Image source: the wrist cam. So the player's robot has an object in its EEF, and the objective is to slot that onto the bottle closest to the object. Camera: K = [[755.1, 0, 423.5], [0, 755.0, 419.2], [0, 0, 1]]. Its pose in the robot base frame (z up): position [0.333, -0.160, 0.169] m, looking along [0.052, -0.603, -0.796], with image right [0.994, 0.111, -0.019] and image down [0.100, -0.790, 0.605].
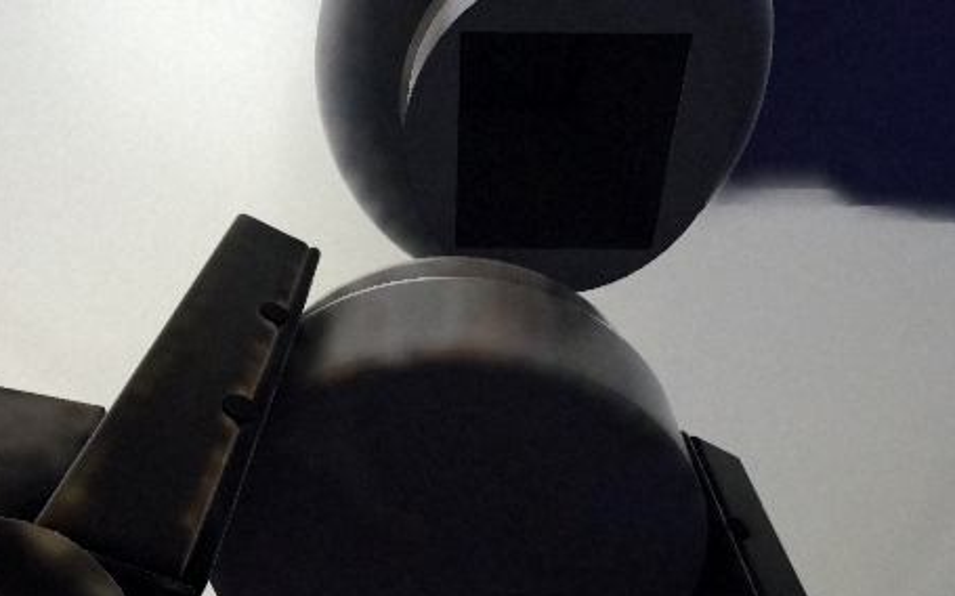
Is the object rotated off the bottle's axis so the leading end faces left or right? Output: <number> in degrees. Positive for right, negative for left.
1
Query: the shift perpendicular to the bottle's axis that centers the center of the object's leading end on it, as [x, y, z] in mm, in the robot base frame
[8.5, 21.6, 0.0]
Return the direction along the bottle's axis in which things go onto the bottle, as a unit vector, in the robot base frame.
[0.00, 0.00, -1.00]
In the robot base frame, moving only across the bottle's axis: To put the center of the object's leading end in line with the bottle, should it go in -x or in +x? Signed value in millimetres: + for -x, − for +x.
-8.5
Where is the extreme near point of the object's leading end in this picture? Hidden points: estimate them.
(411, 259)
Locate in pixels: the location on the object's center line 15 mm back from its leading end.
(448, 550)
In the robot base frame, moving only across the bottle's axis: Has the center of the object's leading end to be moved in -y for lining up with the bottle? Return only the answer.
no
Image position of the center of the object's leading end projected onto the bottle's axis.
(595, 228)
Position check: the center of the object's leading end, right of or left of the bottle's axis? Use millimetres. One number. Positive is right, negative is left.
-14.7
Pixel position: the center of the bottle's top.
(564, 150)
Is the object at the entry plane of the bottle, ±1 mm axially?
no
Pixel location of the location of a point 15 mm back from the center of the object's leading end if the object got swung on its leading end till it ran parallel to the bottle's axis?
(452, 550)
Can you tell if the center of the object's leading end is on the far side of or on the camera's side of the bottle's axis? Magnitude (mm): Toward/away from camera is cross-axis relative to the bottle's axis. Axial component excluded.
far side, 18.0 mm
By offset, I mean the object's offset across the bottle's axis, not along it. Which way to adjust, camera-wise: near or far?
Near.
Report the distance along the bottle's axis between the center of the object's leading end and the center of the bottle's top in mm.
19.1 mm
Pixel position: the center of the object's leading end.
(450, 433)
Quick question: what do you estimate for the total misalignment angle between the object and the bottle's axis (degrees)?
1°
